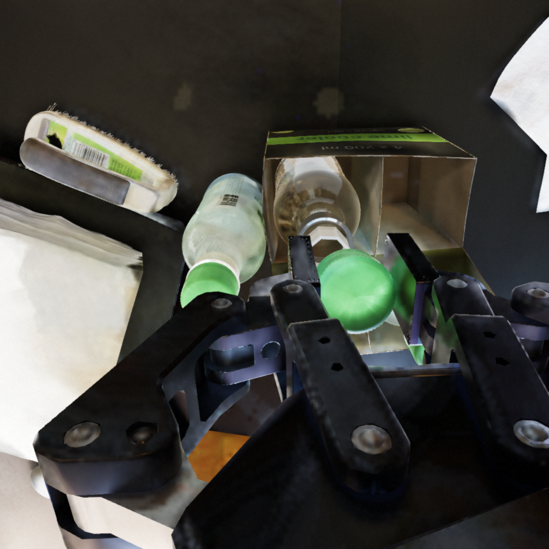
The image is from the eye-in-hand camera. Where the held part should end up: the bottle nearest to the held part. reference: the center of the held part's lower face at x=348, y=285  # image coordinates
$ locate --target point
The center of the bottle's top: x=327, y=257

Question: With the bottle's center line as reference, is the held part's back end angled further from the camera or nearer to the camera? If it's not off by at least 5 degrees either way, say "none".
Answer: Nearer
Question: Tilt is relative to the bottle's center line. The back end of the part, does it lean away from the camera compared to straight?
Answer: No
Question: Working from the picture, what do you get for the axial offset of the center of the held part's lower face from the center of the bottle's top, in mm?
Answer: 45 mm
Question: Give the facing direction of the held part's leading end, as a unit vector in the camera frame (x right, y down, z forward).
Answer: [-0.02, -0.19, 0.98]
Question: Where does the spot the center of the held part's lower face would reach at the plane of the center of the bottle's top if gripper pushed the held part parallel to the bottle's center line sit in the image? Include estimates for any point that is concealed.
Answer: x=334, y=241
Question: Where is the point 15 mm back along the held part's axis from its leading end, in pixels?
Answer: x=355, y=295
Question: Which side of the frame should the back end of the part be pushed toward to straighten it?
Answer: Left
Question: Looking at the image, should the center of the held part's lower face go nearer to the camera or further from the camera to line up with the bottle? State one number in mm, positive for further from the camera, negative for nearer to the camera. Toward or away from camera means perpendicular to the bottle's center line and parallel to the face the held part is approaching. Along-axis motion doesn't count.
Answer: 6
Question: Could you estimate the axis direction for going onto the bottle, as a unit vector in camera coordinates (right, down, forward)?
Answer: [0.01, -0.40, 0.92]
